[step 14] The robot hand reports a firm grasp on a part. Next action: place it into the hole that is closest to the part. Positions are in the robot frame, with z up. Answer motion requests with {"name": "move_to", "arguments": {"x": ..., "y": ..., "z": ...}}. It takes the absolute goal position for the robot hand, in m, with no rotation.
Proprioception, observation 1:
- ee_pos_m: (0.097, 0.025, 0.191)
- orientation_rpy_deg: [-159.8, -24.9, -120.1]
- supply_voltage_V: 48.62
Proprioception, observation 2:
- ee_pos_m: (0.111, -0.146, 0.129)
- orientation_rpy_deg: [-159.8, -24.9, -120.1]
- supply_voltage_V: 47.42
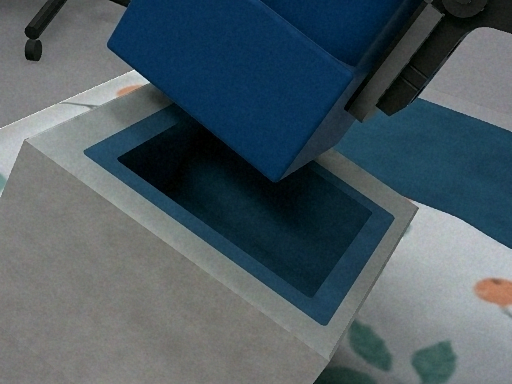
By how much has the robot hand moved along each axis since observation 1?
(0.014, -0.171, -0.062)
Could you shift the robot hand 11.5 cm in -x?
{"name": "move_to", "arguments": {"x": -0.004, "y": -0.146, "z": 0.129}}
